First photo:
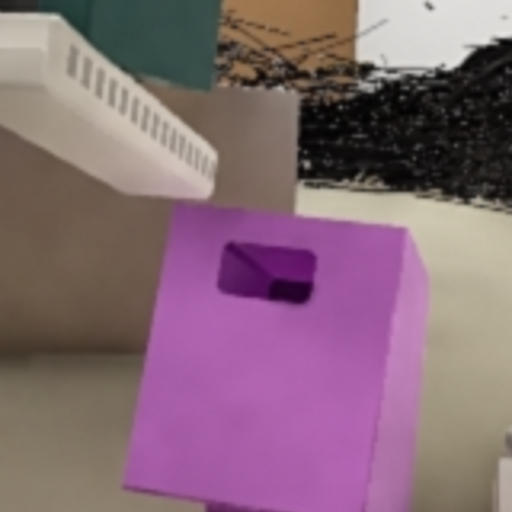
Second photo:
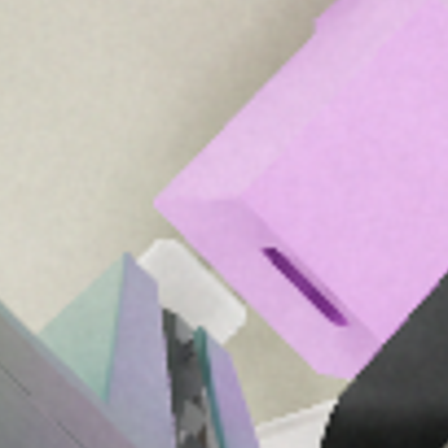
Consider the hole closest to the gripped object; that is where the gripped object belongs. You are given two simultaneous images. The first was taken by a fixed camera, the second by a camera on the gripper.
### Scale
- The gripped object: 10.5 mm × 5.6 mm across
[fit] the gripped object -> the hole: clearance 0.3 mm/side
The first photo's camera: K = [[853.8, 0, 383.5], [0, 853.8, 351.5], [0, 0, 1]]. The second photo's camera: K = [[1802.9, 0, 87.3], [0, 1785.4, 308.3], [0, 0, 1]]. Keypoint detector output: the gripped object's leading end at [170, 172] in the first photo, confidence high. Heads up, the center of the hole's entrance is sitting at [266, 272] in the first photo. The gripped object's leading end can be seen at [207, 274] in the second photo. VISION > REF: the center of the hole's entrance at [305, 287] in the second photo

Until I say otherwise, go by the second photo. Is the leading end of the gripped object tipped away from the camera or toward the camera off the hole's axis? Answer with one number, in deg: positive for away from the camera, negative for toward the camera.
-4
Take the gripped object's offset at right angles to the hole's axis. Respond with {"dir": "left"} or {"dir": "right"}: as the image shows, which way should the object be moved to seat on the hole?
{"dir": "right"}
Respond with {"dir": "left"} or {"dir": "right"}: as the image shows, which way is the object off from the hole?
{"dir": "left"}
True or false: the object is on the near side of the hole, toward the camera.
True
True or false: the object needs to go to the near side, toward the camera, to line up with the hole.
False
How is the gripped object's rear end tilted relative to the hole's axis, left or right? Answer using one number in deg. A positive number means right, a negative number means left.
0
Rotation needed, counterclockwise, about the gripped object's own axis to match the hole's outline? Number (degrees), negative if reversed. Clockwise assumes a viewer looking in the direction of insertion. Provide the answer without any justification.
-2
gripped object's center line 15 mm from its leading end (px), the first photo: [105, 126]
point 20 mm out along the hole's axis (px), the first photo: [204, 221]
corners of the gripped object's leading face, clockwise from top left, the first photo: [128, 143], [220, 149], [214, 201], [121, 194]
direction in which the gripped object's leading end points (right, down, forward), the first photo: [0.15, 0.06, 0.99]
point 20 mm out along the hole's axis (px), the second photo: [167, 433]
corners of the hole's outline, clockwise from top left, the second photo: [257, 247], [277, 248], [354, 327], [332, 325]
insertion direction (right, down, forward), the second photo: [0.69, -0.72, 0.13]
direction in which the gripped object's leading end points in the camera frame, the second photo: [0.69, -0.72, 0.05]
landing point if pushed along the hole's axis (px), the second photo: [263, 216]
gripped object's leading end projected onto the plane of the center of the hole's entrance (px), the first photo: [196, 195]
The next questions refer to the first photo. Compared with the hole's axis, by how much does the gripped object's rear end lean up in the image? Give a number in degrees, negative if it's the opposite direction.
-4
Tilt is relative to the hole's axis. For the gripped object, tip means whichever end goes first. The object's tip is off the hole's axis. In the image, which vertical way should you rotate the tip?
Down
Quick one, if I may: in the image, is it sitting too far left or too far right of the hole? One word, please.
left
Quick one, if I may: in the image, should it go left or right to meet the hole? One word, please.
right
